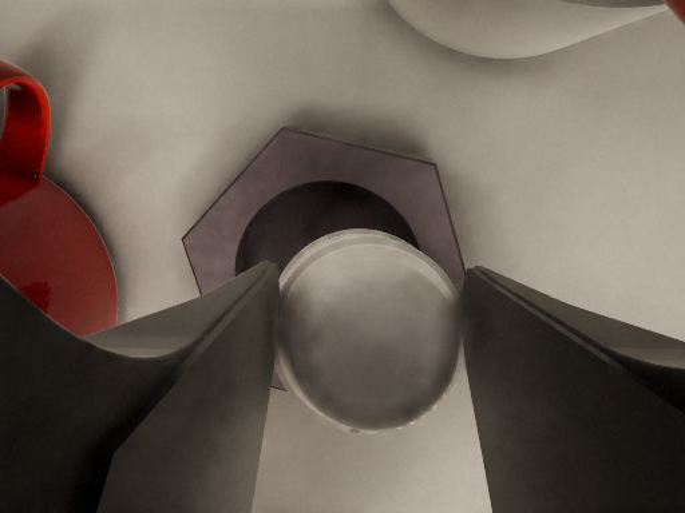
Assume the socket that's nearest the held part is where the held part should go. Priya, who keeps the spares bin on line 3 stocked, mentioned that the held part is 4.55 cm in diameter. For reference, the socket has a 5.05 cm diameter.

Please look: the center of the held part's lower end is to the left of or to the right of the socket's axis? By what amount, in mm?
8.7 mm right
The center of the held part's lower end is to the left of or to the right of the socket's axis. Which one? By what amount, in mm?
8.7 mm right
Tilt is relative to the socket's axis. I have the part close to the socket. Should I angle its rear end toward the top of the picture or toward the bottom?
Bottom
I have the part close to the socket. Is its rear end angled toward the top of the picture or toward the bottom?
Top
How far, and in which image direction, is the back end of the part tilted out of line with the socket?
5° to the right
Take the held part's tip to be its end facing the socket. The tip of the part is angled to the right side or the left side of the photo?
It is angled to the left side.
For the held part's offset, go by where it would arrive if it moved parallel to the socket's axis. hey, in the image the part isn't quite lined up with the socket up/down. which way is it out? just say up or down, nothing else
down
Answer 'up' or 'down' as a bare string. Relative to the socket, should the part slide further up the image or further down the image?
up
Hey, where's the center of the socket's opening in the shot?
x=328, y=275
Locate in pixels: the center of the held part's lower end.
x=359, y=317
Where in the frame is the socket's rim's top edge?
x=327, y=180
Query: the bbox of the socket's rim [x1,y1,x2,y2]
[235, 180, 423, 364]
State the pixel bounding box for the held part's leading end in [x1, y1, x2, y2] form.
[271, 229, 447, 405]
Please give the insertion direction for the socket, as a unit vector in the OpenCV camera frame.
[0.07, -0.20, 0.98]
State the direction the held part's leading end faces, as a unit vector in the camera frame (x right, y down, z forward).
[-0.01, 0.02, 1.00]
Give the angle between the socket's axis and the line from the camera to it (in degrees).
14
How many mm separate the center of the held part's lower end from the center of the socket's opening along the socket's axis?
Can't tell exactly from nearly end-on: roughly 0 to 14 mm. A side view would help.
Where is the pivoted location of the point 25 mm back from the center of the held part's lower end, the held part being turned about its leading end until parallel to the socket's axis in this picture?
x=354, y=349
